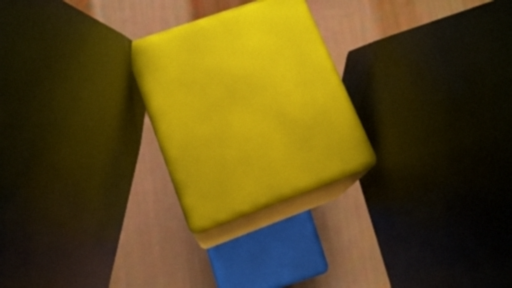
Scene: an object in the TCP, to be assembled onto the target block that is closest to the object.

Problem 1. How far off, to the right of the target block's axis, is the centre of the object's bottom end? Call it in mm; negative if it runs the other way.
+0.1
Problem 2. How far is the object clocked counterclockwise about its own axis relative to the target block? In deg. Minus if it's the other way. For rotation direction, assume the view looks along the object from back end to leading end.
+4
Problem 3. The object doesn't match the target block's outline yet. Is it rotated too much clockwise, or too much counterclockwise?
It's rotated too much counterclockwise.
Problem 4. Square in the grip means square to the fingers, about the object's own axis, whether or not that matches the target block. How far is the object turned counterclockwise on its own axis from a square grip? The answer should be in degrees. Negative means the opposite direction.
+21
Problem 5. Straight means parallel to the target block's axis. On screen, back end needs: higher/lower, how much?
Lower, 5°
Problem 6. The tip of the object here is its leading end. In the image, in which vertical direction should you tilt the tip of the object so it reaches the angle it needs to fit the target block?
Up
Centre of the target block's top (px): [241, 172]
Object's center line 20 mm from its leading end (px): [247, 122]
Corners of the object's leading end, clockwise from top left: [149, 106], [282, 60], [342, 197], [201, 251]
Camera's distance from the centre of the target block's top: 14.8 cm
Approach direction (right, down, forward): [-0.04, 0.18, 0.98]
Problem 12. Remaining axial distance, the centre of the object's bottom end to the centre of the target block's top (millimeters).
Hard to tell when looking along the axis: roughly 29 to 44 mm. A side view would settle it.
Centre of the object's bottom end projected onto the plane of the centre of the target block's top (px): [242, 171]
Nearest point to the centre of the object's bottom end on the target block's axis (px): [243, 151]
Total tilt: 5°
